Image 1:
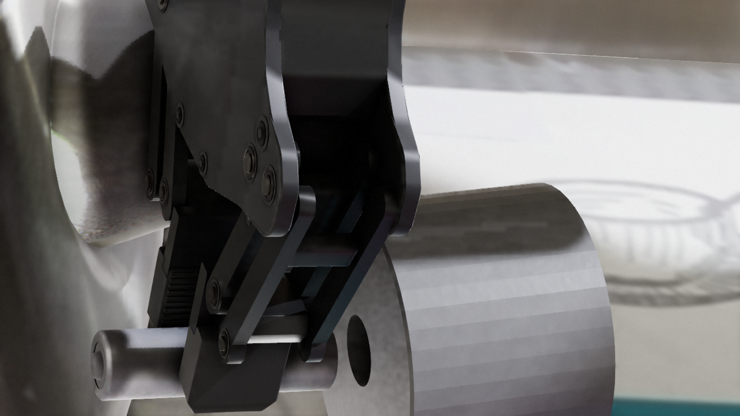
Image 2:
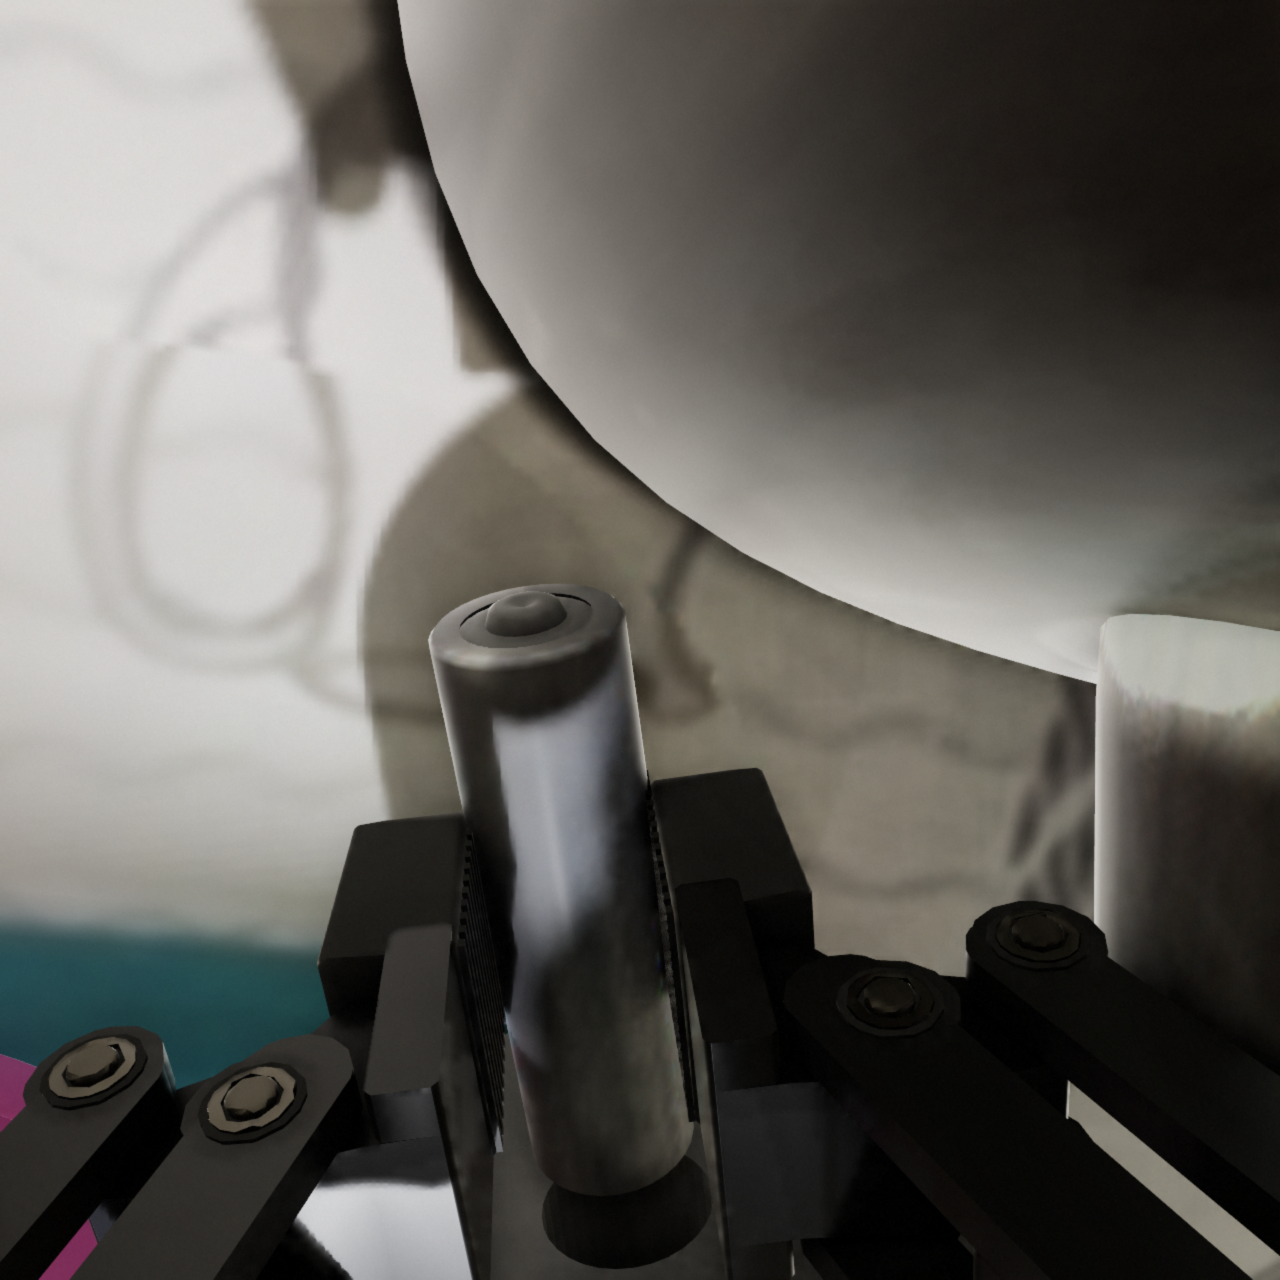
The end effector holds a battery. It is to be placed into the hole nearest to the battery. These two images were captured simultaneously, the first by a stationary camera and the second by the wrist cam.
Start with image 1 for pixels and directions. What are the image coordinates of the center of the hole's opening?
(358,350)
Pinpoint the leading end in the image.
(326,356)
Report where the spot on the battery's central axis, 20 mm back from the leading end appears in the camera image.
(231,360)
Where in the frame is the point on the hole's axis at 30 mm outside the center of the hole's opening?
(214,368)
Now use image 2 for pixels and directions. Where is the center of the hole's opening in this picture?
(627,1202)
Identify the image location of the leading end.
(613,1134)
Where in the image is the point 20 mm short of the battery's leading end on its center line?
(580,938)
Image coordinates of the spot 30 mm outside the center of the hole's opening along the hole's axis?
(582,885)
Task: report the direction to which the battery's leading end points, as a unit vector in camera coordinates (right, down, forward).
[0.12, 0.91, 0.41]
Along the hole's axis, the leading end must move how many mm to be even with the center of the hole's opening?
6.9 mm
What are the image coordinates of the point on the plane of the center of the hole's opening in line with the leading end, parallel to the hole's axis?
(623,1203)
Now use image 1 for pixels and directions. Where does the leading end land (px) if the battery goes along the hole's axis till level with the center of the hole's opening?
(359,351)
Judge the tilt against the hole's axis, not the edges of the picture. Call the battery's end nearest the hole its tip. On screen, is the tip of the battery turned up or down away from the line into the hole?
down
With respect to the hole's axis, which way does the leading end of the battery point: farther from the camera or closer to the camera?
Farther
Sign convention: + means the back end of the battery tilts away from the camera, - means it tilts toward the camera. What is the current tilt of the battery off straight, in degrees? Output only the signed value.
-4.9
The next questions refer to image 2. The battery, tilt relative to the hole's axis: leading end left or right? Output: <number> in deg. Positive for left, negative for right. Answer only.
-1.2
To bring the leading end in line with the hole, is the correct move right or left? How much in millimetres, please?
0.4 mm right
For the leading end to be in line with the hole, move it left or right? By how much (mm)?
0.4 mm right
